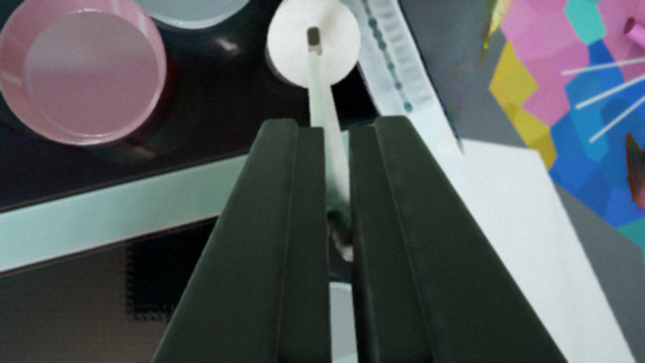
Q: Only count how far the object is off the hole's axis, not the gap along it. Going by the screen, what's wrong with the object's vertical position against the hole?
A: It's low
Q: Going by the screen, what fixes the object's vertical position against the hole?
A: Bring it higher
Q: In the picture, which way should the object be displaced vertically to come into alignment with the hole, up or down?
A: Up
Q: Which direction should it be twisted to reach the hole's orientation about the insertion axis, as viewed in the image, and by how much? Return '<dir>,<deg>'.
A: clockwise,24.2
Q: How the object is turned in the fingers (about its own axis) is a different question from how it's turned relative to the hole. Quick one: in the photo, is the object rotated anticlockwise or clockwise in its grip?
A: It's rotated anticlockwise in its grip.
